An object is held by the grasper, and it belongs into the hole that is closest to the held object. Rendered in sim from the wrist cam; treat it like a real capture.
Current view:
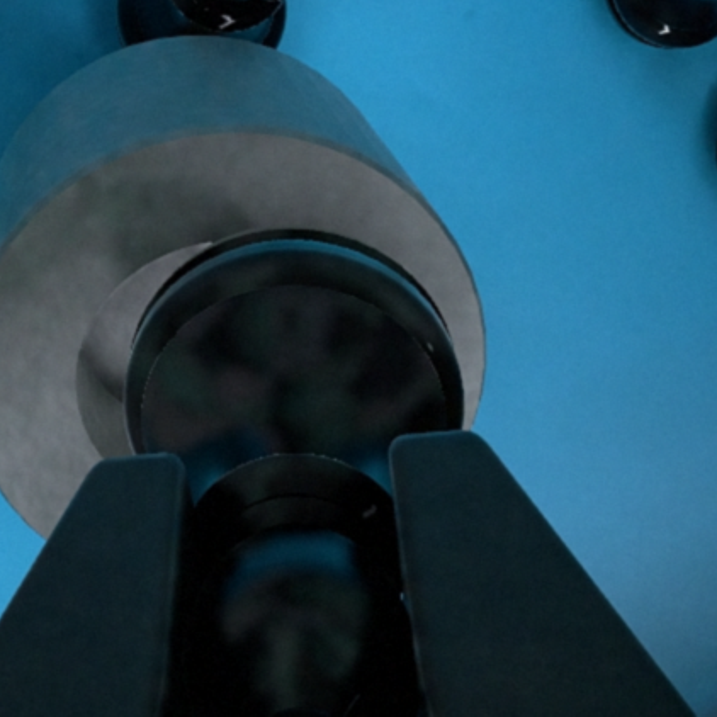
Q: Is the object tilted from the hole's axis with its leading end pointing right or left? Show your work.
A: Leading end at (289, 368)
30 mm back along its center line: (302, 695)
If it were straight, that would be at (406, 706)
The difference has a component of 97.3 px left
At about 24.87 px/mm, that's 97.3 / 24.87 = 3.9 mm
Its rear end leans asin(3.9 / 30) = 7° that way, so its leading end points right
=> right
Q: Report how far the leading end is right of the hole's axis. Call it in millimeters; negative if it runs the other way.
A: 4.2
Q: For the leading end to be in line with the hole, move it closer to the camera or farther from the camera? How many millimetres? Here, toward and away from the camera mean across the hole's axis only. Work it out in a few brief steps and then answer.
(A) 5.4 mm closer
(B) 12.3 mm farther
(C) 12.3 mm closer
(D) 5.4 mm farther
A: Leading end at (289, 368), hole at (226, 381)
Gap along the axis ≈ 10.6 mm
Pushed straight in, it lands at (265, 298)
Its miss has a component of 69.0 px closer to the camera
Scale that way ≈ 12.87 px/mm
Offset = 69.0 / 12.87 = 5.4 mm
=> D
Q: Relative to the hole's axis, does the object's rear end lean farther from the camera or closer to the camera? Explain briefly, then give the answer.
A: If it were straight, the object would be seen about 28° from end-on
It's seen about 26° from end-on
Its rear end leans 28 - 26 = 2° closer to the camera, so its leading end points farther from the camera
=> closer
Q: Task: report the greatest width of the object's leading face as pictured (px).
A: 320 px
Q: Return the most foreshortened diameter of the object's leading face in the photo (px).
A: 286 px
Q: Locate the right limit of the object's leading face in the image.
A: (448, 333)
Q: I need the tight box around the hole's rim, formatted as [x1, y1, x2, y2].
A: [75, 240, 376, 510]
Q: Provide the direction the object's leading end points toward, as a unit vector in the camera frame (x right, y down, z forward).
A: [0.11, -0.34, 0.93]
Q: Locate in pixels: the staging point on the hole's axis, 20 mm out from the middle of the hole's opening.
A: (265, 545)
